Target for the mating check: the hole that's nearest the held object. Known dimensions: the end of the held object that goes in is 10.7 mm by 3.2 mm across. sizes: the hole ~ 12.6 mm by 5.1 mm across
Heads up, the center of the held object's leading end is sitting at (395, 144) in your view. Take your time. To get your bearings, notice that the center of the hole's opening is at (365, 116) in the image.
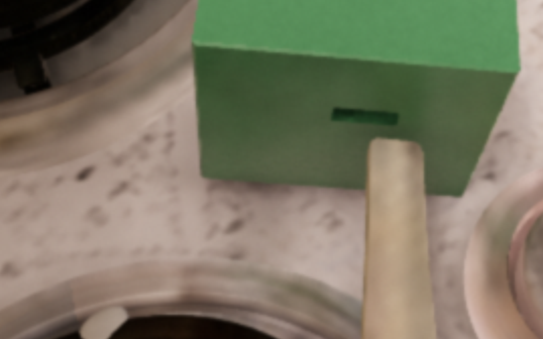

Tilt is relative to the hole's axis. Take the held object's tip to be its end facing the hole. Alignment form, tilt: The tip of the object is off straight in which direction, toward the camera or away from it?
The tip is off straight by 8° away from the camera.
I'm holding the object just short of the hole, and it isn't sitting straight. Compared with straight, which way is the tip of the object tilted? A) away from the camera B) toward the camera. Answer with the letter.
A
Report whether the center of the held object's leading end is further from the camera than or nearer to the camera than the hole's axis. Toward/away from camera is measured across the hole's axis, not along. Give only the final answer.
Further
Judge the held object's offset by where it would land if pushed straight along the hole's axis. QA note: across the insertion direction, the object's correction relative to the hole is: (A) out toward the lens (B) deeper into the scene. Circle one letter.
A
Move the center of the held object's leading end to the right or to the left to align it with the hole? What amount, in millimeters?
Left, 5.9 mm
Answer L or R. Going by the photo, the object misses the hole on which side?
R
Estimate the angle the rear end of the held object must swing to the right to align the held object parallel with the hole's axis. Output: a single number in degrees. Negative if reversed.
0
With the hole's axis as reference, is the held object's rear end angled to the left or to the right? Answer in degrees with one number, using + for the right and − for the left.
0
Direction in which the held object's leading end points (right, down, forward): [0.01, -0.73, 0.68]
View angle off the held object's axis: 55°
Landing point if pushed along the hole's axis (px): (395, 134)
